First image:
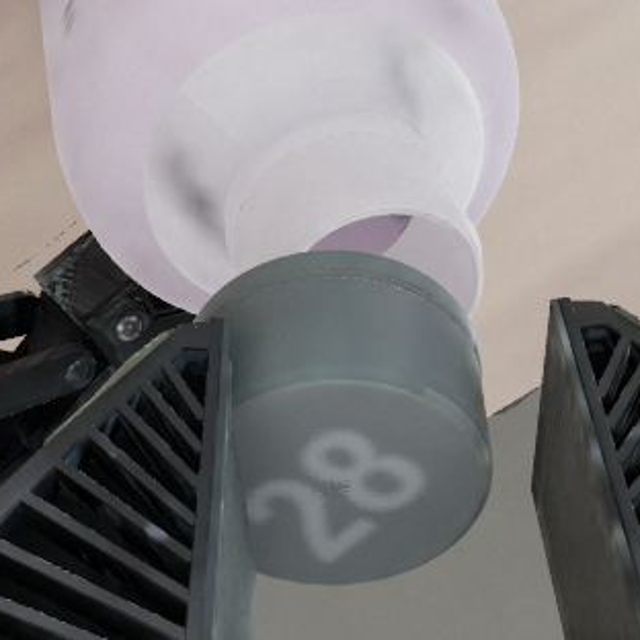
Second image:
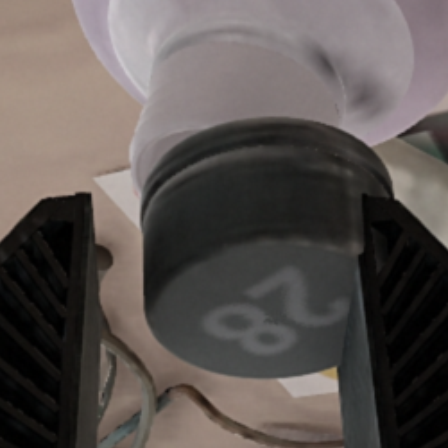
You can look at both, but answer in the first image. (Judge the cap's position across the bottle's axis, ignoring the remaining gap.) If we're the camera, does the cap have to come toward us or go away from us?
toward us
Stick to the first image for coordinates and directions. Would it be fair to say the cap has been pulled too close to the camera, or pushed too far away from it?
pushed
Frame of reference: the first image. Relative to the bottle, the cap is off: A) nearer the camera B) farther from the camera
B
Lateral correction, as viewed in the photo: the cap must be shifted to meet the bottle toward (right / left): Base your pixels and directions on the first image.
Right
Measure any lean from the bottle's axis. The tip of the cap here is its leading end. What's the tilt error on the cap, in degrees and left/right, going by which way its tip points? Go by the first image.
12.4° right
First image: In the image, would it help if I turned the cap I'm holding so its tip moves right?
No
